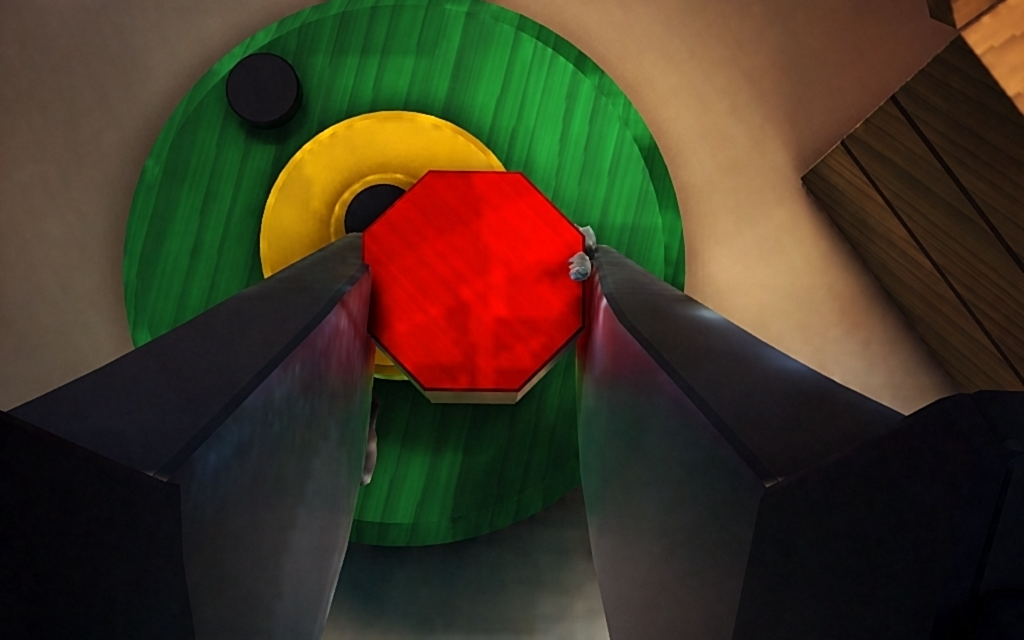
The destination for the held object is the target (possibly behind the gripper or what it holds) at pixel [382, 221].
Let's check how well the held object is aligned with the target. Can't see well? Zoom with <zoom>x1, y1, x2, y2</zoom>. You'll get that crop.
<zoom>310, 100, 750, 540</zoom>
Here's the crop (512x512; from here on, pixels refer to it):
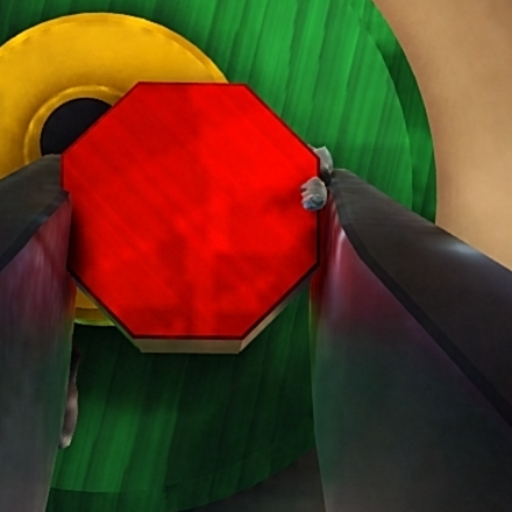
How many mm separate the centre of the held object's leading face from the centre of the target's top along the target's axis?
Unclear when looking along the axis: probably 0 to 12 mm. A side view would settle it.
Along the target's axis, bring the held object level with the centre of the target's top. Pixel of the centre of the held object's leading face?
(191, 239)
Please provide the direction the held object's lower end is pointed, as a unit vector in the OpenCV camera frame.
[-0.02, 0.14, 0.99]
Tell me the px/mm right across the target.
11.4
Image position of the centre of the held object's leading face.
(191, 238)
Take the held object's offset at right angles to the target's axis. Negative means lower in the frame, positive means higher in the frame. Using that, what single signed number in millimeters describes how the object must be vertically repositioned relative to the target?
+9 mm
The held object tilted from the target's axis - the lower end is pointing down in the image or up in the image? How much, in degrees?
2 deg down
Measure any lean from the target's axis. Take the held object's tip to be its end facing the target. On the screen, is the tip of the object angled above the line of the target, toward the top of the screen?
No
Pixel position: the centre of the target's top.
(84, 141)
